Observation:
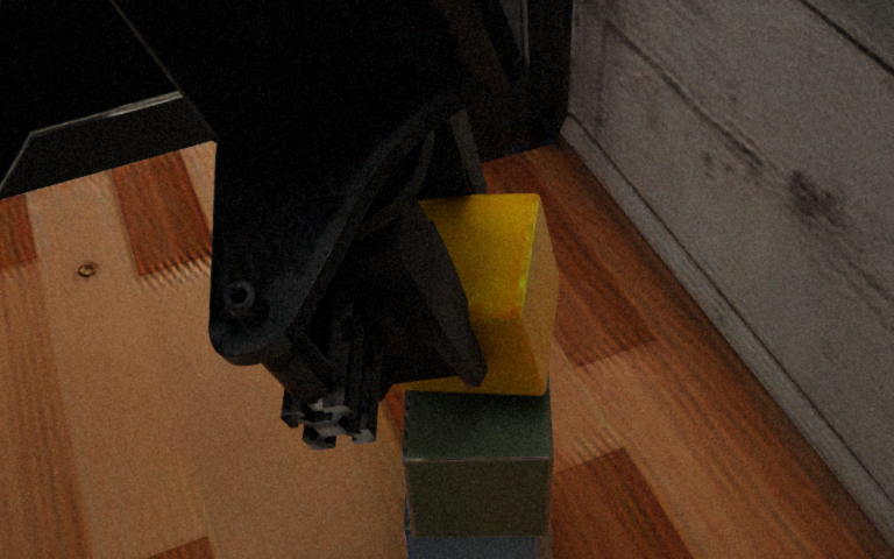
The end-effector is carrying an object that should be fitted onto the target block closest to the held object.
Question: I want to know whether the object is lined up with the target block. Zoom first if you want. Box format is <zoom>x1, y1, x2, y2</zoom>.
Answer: <zoom>310, 150, 690, 530</zoom>
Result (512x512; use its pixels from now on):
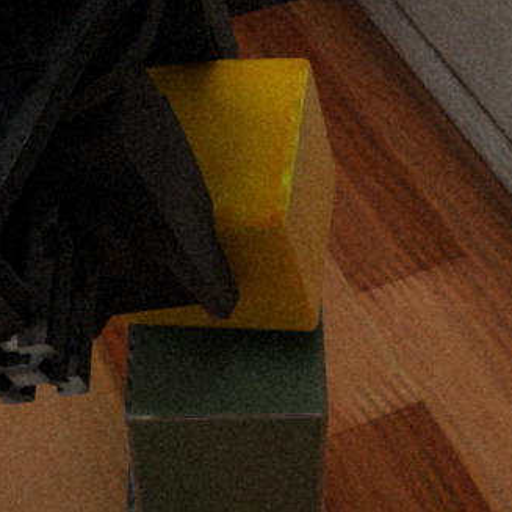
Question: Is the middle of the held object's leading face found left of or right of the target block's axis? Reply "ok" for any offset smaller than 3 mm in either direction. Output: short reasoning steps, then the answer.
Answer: Leading end at [232, 250], target block at [225, 332]
Gap along the axis ≈ 5.9 mm
Pushed straight on, it lands at [233, 274]
Its miss has a component of 10.0 px right
Scale that way ≈ 6.58 px/mm
Offset = 10.0 / 6.58 = 1.5 mm
Answer: ok
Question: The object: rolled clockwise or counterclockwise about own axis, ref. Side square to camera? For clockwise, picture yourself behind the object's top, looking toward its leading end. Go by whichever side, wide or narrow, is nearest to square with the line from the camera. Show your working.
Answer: Across its leading end, its midline runs from [141, 247] to [328, 252]
Square to the camera, that would run from [142, 283] to [323, 216]
So it's rolled about 26° clockwise
Answer: clockwise
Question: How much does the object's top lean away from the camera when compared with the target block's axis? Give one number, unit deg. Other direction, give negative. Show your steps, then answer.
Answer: Leading end at [232, 250]
20 mm back along its center line: [204, 174]
If it were straight, that would be at [230, 158]
The difference has a component of 12.5 px toward the camera
At about 5.16 px/mm, that's 12.5 / 5.16 = 2.4 mm
Its top leans asin(2.4 / 20) = 7° that way, so its leading end points away from the camera
Answer: -7
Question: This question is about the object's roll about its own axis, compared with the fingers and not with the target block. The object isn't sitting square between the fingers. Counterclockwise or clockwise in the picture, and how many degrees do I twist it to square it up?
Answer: Counterclockwise, 8°
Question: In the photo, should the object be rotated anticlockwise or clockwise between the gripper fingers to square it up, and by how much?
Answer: It should be rotated 8° anticlockwise between the fingers.
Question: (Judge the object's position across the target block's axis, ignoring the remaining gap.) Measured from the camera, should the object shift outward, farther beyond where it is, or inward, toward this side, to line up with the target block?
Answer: Inward
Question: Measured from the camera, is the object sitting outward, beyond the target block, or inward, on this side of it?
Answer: Outward
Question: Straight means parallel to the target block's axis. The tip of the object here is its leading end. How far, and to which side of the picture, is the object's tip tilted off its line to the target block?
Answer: 11° to the right
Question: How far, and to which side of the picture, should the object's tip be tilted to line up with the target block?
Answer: 11° to the left
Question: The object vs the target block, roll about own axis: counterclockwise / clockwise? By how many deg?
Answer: 10° clockwise
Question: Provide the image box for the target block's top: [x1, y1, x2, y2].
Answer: [121, 254, 330, 419]
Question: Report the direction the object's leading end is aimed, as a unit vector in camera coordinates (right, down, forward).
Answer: [0.22, 0.57, 0.79]
